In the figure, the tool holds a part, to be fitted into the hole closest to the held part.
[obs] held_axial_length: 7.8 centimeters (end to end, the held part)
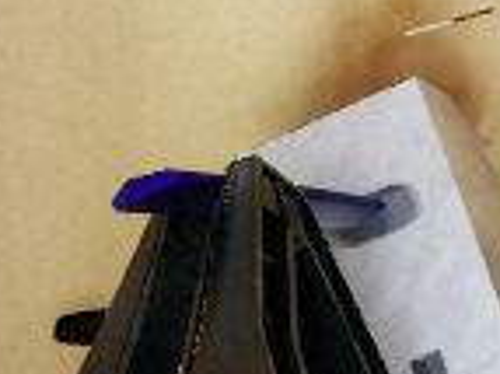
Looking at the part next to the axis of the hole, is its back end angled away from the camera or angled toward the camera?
Away
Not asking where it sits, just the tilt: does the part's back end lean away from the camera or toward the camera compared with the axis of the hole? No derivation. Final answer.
Away
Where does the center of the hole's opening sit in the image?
[374, 214]
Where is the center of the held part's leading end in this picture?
[367, 214]
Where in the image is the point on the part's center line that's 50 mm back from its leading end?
[241, 200]
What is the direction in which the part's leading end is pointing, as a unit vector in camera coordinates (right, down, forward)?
[0.49, 0.05, 0.87]
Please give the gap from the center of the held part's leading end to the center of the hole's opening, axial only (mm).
3 mm
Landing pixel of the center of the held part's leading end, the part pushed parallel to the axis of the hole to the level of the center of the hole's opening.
[371, 215]
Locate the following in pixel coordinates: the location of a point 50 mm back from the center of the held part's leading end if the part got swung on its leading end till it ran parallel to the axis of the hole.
[260, 194]
